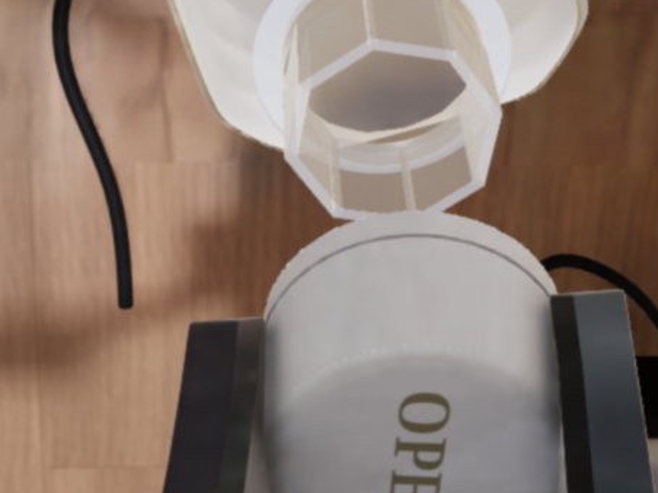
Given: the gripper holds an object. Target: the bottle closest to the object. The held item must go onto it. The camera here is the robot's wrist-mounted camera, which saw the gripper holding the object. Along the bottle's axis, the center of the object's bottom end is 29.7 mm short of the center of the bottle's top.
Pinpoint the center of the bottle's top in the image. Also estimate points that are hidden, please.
[392, 136]
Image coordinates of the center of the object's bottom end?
[412, 328]
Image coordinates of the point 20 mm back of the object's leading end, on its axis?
[415, 465]
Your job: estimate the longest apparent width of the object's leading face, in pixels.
299 px
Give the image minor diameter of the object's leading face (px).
229 px
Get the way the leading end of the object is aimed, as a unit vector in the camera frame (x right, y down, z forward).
[-0.04, -0.55, 0.84]
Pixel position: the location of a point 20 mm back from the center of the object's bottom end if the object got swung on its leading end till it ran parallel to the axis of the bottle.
[429, 450]
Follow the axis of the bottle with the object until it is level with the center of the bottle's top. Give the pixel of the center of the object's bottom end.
[393, 184]
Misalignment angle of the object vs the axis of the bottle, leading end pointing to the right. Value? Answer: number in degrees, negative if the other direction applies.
4
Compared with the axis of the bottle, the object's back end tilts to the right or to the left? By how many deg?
left, 4°
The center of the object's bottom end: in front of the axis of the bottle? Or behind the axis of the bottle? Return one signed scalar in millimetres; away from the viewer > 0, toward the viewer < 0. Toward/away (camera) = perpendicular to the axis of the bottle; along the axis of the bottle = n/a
6.5
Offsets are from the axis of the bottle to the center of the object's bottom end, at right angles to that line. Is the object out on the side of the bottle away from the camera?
Yes
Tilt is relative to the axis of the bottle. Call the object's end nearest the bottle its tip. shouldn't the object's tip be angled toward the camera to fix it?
no
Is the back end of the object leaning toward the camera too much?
No
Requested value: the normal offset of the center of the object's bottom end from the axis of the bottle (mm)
6.5 mm
